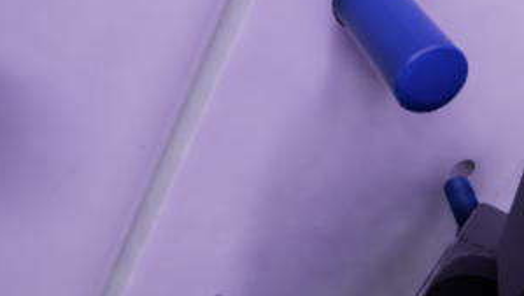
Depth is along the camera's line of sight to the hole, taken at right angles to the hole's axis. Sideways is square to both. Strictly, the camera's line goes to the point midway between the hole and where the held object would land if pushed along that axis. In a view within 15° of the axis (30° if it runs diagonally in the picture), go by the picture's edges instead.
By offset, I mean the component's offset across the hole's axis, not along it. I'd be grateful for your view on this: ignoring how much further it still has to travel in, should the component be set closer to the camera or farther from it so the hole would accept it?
farther
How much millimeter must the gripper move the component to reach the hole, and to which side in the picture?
4 mm to the right
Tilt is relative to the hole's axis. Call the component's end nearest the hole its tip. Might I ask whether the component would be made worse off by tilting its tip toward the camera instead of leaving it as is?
No
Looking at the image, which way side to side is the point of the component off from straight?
Right
